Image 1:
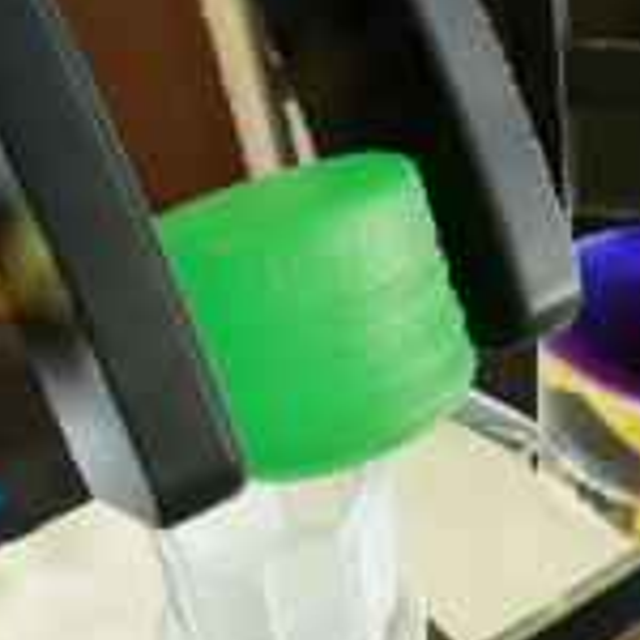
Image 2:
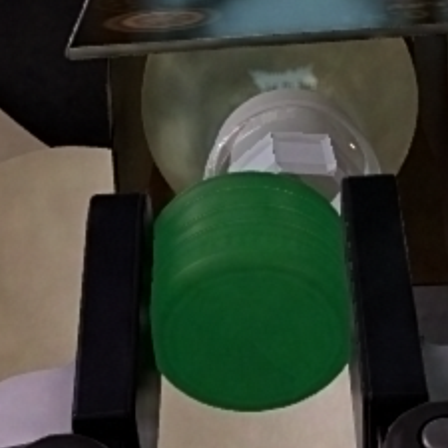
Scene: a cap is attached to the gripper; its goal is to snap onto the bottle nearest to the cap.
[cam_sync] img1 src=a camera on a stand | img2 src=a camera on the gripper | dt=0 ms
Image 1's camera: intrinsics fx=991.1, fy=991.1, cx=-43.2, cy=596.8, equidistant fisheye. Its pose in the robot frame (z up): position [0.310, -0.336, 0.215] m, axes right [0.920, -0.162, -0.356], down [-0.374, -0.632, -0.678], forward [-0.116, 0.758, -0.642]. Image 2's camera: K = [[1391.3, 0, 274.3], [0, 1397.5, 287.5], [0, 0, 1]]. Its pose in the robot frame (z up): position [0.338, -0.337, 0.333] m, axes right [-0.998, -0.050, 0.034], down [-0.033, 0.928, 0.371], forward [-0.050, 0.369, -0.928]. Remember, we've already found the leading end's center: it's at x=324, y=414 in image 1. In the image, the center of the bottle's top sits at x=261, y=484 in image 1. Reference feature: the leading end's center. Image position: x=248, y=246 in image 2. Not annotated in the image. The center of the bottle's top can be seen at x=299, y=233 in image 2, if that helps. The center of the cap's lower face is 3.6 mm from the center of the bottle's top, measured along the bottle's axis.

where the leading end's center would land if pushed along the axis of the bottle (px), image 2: x=248, y=237
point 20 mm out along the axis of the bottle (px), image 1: x=208, y=262

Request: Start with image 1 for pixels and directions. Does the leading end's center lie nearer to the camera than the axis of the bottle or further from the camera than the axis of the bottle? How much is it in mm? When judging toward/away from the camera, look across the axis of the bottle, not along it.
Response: further, 3 mm
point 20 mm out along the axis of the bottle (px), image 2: x=308, y=291
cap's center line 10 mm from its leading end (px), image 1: x=286, y=296

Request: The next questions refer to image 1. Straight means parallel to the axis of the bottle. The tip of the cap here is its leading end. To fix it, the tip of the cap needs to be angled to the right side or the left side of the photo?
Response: It needs to be angled to the left side.

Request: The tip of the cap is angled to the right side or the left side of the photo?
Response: It is angled to the right side.
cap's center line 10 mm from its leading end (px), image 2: x=250, y=297

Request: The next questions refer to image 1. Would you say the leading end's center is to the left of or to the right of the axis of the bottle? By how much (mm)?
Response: right, 6 mm

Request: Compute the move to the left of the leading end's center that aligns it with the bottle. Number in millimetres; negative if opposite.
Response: 6
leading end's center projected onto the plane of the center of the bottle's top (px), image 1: x=330, y=450

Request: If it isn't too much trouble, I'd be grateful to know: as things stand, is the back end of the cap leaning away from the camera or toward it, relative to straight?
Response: Away

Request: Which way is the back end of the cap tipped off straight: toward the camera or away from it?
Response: The back end is tipped away from the camera.

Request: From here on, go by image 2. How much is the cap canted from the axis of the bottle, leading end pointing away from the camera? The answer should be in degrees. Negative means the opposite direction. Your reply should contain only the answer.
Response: -17.1
